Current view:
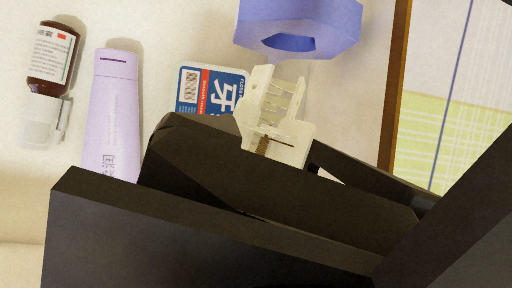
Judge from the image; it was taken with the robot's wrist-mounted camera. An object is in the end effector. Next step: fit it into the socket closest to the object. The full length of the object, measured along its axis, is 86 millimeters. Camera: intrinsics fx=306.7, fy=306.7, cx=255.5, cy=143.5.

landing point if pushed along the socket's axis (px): (286, 38)
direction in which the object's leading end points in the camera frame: [0.33, -0.94, 0.00]
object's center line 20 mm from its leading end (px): (270, 106)
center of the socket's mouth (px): (290, 43)
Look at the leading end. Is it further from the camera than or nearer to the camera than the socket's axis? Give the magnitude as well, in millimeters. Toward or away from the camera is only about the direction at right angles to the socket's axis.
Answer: 7 mm nearer
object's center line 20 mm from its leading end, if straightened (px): (278, 108)
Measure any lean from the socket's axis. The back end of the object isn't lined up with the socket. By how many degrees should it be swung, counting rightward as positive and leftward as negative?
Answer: +12.5°
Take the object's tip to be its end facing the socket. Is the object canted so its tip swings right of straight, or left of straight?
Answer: Right
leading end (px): (282, 74)
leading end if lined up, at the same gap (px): (286, 77)
